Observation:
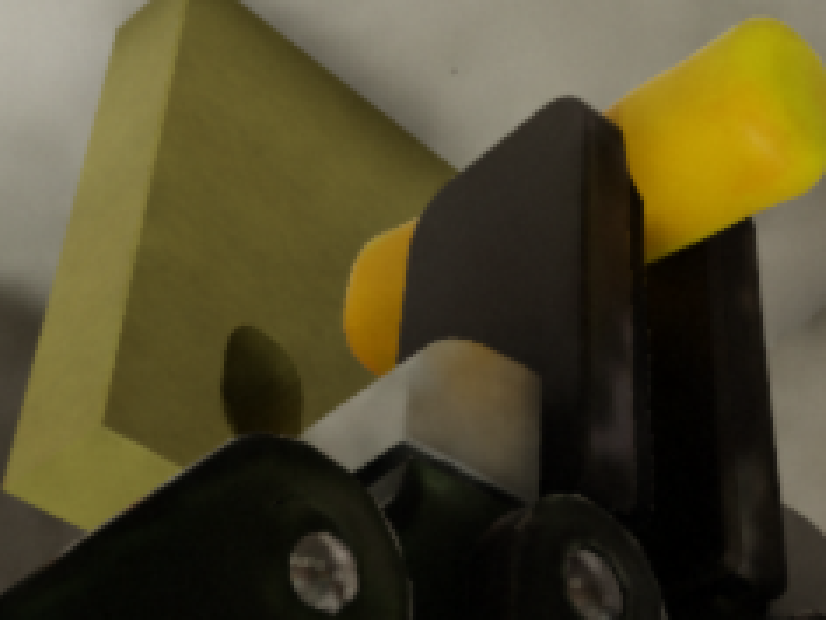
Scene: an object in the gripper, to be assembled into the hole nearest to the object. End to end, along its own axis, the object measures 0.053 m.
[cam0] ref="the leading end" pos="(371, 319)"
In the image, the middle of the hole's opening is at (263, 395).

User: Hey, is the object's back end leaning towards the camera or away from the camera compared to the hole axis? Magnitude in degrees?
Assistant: 13.4° towards

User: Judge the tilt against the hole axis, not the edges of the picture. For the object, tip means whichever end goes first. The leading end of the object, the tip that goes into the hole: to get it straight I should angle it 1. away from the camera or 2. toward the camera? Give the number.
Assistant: 2

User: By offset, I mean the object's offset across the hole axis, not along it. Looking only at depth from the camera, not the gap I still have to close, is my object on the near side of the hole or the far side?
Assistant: It's on the near side.

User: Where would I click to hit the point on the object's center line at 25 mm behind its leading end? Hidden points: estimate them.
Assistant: (547, 226)

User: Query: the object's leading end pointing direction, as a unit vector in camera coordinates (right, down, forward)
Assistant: [-0.65, 0.35, 0.67]

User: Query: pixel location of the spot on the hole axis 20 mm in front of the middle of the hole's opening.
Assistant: (391, 314)

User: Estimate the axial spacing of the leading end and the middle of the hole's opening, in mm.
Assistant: 24

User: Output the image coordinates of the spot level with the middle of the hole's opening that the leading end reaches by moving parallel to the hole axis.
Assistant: (211, 420)

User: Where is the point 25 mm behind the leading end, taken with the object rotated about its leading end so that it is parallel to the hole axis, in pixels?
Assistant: (569, 194)
